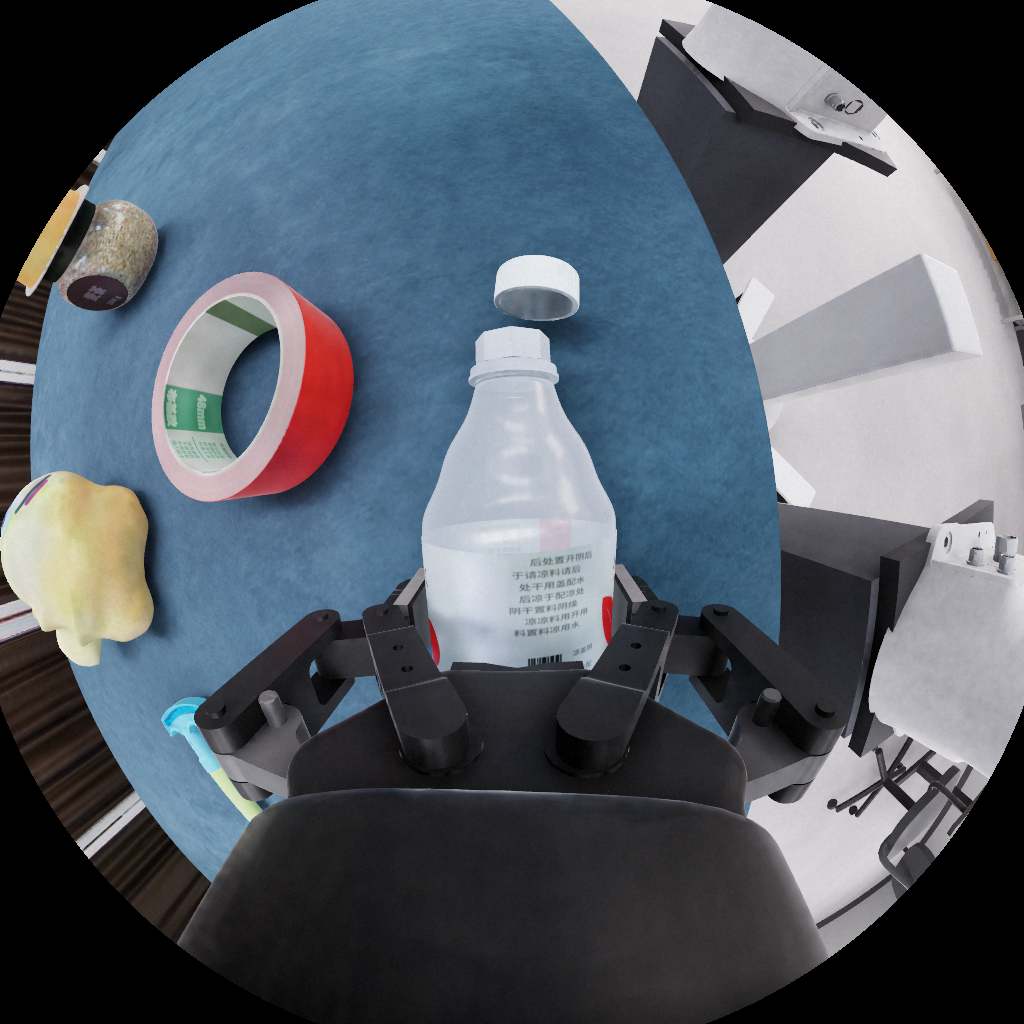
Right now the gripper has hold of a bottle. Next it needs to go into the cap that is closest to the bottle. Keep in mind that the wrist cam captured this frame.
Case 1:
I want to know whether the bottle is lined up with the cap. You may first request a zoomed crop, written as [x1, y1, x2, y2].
[300, 150, 660, 510]
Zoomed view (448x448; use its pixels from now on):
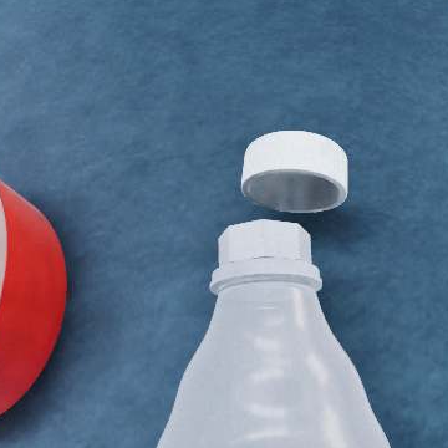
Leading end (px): (264, 235)
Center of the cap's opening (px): (294, 192)
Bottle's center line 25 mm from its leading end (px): (267, 318)
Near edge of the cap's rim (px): (296, 171)
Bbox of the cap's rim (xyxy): [247, 171, 340, 210]
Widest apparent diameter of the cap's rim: 93 px
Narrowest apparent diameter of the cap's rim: 38 px
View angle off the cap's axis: 65 deg
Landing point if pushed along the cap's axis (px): (267, 189)
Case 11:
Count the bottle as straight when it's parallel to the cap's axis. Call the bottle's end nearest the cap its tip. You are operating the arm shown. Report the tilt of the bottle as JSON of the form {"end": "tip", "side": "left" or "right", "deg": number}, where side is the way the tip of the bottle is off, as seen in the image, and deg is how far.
{"end": "tip", "side": "left", "deg": 6}
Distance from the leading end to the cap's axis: 7.9 mm
